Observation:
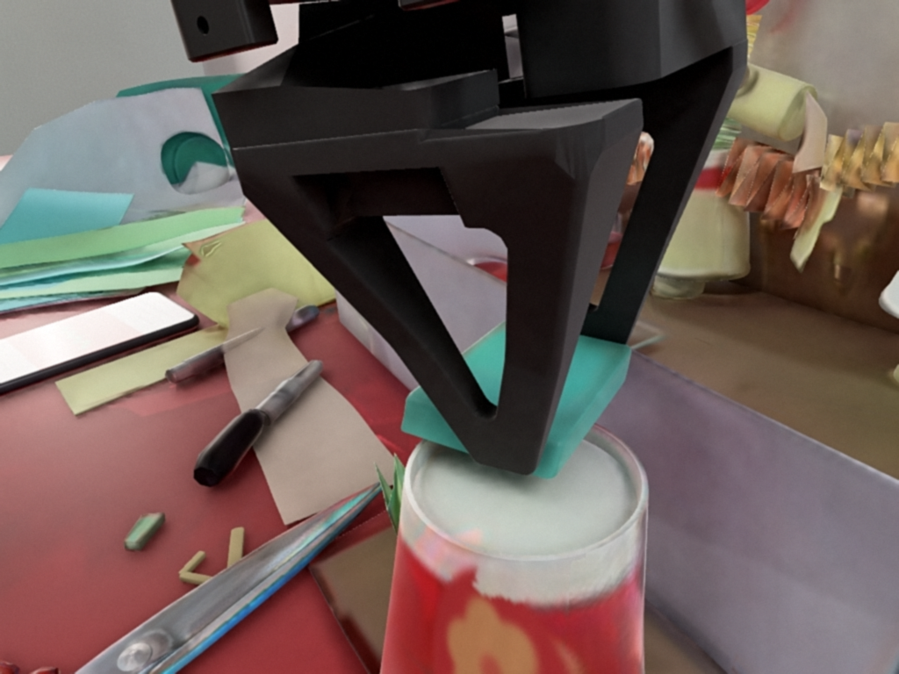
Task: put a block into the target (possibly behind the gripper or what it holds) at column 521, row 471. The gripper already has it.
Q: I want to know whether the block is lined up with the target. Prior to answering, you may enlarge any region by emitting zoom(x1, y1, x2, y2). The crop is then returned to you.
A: zoom(310, 194, 790, 674)
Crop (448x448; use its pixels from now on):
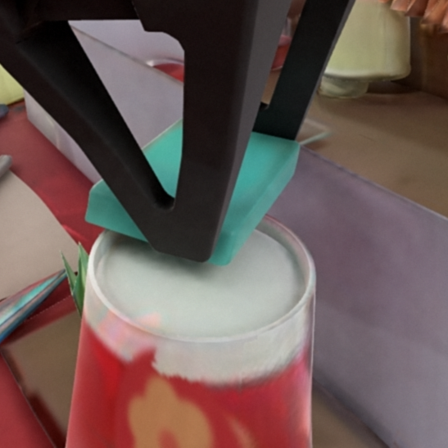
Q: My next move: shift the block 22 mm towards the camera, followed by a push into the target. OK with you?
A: Yes. It's already straight, so go ahead.
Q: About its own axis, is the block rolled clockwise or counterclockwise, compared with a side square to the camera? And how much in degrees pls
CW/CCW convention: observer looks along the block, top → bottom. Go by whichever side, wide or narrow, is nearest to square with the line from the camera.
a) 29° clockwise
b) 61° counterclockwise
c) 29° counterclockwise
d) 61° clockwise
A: a
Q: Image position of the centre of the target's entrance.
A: [197, 258]
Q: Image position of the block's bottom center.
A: [193, 196]
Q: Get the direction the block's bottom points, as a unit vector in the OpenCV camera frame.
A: [0.09, 0.89, 0.46]
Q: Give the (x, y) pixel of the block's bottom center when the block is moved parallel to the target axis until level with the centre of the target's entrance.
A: [194, 207]
